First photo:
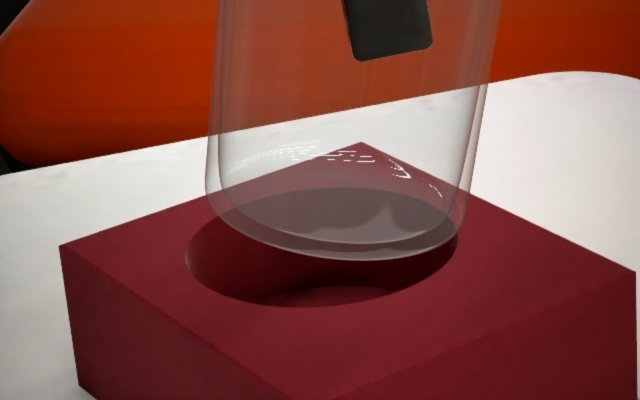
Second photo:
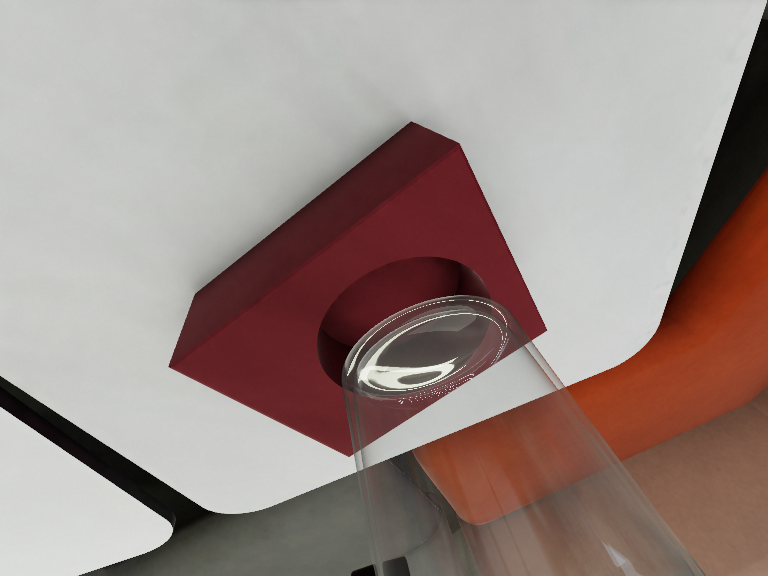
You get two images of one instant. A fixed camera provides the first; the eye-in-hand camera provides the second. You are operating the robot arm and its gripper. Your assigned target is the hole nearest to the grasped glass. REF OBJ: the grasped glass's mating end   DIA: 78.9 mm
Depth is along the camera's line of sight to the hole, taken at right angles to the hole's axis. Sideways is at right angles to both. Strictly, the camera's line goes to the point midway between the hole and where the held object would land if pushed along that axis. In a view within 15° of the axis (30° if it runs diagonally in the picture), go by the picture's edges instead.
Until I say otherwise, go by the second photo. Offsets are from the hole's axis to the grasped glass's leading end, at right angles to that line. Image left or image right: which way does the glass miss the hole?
Image right
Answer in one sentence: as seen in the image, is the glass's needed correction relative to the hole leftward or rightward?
Its needed correction is leftward.
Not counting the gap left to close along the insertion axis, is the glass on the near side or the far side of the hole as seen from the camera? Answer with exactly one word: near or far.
far
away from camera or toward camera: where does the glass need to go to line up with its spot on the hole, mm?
toward camera, 6.4 mm
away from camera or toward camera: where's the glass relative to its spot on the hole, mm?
away from camera, 6.4 mm
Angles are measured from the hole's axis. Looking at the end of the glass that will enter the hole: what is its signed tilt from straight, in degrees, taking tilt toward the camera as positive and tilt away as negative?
10°
